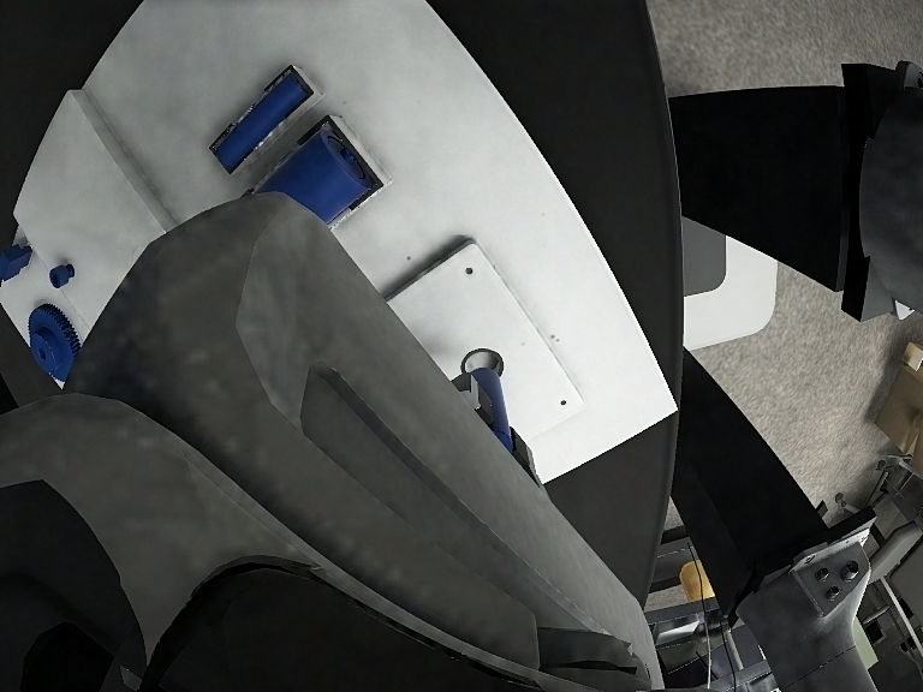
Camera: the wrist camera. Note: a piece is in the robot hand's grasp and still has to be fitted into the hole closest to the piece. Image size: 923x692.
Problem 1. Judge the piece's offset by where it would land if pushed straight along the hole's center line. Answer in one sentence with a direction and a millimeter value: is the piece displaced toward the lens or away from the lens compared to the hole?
It is displaced 4.7 mm toward the lens.

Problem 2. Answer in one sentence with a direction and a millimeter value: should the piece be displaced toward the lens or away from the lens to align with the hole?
It should be displaced 4.7 mm away from the lens.

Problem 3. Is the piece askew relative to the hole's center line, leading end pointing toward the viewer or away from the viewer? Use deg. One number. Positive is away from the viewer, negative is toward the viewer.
5
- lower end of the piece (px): (482, 382)
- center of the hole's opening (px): (482, 367)
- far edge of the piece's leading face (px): (484, 398)
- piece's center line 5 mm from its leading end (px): (483, 388)
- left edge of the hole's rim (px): (464, 368)
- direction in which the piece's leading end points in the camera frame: [-0.01, -0.39, 0.92]
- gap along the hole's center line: 21.9 mm
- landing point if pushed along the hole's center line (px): (480, 359)
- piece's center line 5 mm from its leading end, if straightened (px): (483, 388)
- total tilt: 5°
